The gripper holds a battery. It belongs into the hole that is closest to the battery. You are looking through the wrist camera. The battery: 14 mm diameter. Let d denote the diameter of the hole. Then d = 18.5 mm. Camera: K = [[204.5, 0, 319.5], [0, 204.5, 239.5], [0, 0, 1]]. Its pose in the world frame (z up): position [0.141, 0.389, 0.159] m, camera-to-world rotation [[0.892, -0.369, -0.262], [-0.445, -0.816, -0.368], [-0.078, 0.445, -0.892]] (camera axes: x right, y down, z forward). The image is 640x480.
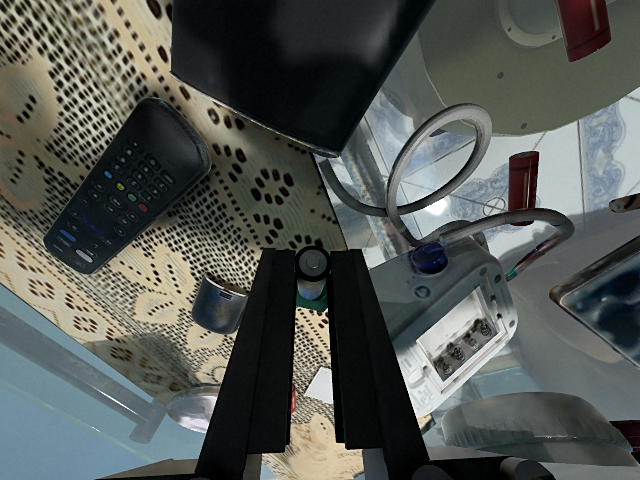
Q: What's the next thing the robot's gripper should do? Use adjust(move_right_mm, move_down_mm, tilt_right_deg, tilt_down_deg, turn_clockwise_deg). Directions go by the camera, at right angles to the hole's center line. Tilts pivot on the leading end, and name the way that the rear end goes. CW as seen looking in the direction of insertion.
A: adjust(2.8, -1.9, 0, 6, 0)

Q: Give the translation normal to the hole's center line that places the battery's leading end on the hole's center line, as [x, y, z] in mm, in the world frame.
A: [3.0, -0.1, -1.7]

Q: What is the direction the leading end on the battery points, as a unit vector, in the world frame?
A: [-0.44, -0.64, -0.63]

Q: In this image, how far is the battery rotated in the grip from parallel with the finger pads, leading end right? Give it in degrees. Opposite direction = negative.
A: 0

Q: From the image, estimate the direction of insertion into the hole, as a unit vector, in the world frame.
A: [-0.42, -0.57, -0.71]
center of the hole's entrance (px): [315, 284]
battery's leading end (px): [310, 287]
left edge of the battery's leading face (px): [298, 287]
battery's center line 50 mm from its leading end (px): [313, 261]
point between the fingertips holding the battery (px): [312, 270]
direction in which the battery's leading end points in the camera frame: [-0.06, 0.40, 0.91]
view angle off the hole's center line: 6°

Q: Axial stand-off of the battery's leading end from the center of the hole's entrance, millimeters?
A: Hard to tell when looking along the axis: roughly 0 to 11 mm. A look from the side would help.
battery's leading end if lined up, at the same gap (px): [315, 284]
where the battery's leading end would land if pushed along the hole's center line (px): [310, 287]
